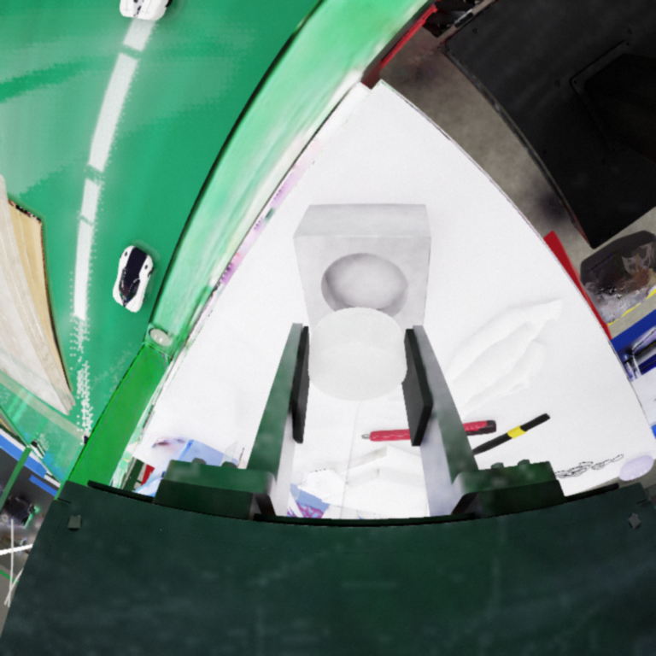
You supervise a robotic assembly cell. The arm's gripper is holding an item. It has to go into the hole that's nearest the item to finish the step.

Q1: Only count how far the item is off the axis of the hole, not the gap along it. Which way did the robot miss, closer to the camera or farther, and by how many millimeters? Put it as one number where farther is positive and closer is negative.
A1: +2.4 mm
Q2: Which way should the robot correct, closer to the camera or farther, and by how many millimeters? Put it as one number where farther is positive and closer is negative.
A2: -2.4 mm
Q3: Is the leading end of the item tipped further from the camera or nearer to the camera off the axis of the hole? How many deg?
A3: nearer, 1°
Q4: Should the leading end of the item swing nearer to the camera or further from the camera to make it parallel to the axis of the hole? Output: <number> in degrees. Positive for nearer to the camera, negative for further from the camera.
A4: -1
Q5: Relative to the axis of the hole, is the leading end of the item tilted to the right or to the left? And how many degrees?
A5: left, 8°
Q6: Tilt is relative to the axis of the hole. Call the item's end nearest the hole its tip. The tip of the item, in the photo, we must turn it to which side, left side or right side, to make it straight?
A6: right
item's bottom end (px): [356, 340]
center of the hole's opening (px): [364, 290]
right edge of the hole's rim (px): [408, 297]
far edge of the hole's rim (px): [359, 322]
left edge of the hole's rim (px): [320, 284]
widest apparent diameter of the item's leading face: 91 px
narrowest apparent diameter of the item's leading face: 61 px
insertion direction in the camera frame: [0.17, -0.69, 0.70]
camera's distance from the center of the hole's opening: 16.4 cm
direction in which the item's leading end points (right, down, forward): [0.03, -0.72, 0.69]
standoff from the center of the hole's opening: 31.1 mm
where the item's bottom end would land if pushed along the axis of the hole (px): [363, 294]
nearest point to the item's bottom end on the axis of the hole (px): [357, 336]
